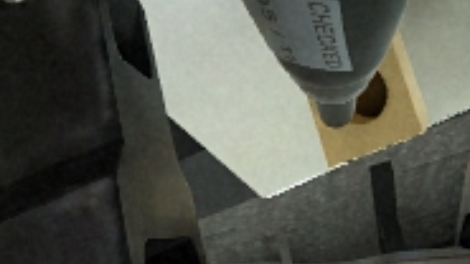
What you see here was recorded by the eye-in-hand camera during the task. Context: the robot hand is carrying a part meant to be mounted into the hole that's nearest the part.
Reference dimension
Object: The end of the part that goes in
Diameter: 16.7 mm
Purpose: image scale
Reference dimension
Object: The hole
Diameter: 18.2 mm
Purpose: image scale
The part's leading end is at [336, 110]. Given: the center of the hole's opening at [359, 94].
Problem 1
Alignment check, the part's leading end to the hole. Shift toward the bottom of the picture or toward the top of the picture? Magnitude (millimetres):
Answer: up, 3.2 mm

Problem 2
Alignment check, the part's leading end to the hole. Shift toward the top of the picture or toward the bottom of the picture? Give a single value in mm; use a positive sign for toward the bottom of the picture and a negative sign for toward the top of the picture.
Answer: -3.2

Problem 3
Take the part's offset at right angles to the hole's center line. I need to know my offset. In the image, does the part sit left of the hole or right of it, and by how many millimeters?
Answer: Left of it, 2.4 mm

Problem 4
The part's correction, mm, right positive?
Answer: 2.4 mm

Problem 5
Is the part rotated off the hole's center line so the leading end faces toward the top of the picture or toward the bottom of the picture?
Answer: down

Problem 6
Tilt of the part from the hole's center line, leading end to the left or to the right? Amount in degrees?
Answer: left, 7 deg

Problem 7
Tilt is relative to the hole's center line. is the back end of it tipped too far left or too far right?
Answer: right

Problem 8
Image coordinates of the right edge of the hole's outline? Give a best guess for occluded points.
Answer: [387, 94]

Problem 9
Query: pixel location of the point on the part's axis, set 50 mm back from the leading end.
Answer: [331, 27]

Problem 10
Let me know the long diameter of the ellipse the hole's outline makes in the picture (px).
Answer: 60 px

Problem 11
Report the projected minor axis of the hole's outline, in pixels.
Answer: 56 px

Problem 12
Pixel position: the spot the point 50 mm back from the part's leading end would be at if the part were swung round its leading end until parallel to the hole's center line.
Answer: [296, 125]

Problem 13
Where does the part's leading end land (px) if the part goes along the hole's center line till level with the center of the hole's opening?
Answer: [352, 104]
